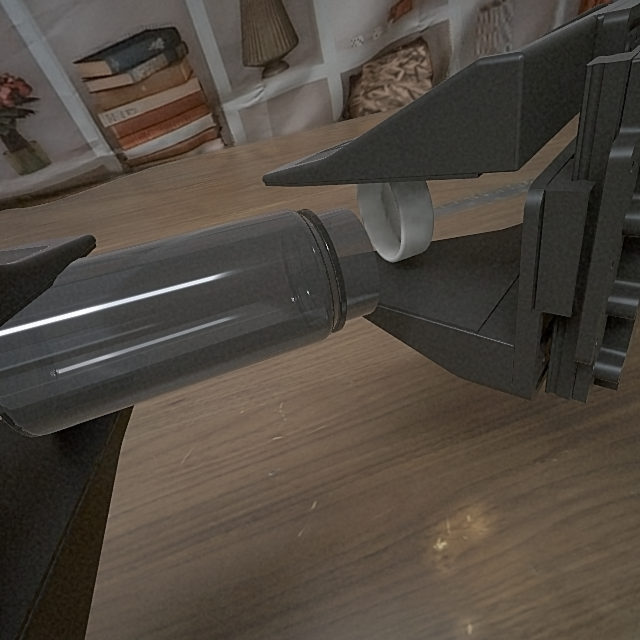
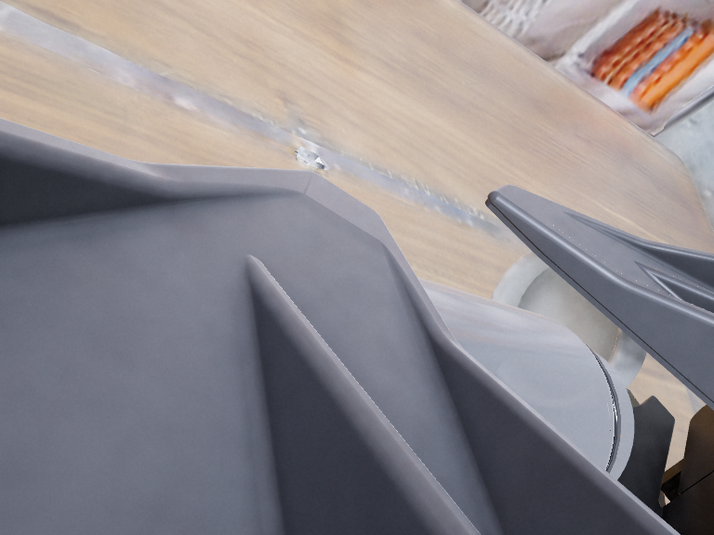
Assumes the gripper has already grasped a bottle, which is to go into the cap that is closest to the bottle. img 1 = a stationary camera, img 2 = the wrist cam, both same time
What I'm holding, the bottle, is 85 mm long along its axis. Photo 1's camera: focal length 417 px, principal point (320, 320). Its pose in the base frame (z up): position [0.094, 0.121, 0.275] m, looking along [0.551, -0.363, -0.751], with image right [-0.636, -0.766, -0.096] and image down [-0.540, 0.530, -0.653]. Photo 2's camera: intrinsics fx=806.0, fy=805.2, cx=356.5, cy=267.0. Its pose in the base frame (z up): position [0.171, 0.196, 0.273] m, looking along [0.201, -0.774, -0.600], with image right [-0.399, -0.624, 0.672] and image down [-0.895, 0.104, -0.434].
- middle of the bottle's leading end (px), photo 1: (352, 262)
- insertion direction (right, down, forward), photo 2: [0.73, 0.18, 0.66]
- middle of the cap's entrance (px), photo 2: (549, 324)
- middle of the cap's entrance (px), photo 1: (377, 212)
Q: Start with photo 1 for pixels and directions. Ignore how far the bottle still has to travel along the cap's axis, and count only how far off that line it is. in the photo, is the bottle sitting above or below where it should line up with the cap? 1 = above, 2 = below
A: 2
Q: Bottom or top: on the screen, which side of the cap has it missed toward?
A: bottom
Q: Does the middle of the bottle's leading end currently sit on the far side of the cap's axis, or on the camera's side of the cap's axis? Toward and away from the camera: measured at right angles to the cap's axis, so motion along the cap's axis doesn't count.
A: camera's side
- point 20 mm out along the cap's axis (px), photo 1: (322, 230)
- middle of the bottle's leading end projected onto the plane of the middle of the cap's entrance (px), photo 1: (416, 239)
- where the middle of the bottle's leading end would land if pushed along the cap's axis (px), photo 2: (609, 427)
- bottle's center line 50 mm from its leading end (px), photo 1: (171, 314)
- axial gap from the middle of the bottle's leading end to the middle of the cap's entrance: 20.0 mm
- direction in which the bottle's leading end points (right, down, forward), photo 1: [0.92, -0.30, 0.27]
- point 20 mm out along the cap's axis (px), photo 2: (492, 310)
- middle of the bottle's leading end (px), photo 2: (552, 422)
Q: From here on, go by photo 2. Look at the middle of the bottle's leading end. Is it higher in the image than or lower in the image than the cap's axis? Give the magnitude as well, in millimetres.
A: lower, 19.0 mm
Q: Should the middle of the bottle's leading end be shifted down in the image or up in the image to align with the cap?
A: up
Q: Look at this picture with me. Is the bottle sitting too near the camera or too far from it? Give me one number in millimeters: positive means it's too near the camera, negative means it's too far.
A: +17.3 mm
